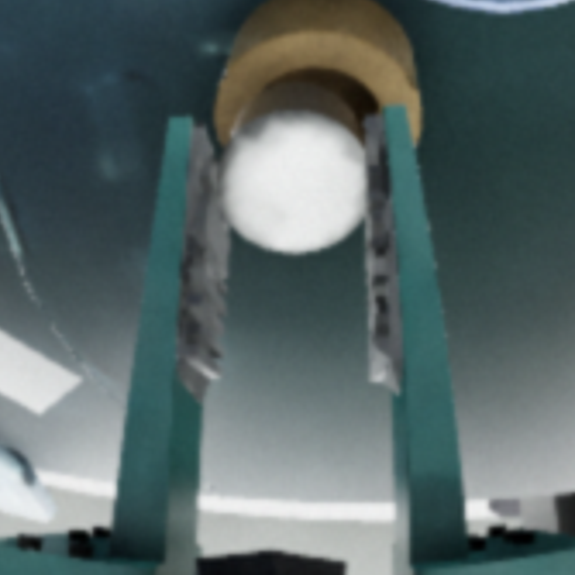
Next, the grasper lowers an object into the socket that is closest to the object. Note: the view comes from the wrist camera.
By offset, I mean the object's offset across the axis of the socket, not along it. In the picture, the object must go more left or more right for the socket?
More right
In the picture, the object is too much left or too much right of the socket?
Too much left
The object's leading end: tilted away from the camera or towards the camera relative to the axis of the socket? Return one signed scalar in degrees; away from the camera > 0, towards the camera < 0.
12
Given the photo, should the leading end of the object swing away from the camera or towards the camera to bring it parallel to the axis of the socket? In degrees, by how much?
12° towards
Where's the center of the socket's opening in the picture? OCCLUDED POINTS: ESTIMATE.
(316, 125)
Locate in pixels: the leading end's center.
(296, 141)
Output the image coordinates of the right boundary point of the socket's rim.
(383, 132)
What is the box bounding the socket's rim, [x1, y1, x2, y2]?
[251, 67, 382, 176]
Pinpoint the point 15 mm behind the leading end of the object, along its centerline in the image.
(294, 171)
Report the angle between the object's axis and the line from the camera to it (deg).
24
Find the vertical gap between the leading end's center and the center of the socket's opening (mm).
4
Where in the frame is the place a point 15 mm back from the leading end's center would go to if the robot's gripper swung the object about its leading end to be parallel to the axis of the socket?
(290, 185)
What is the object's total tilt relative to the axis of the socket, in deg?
12
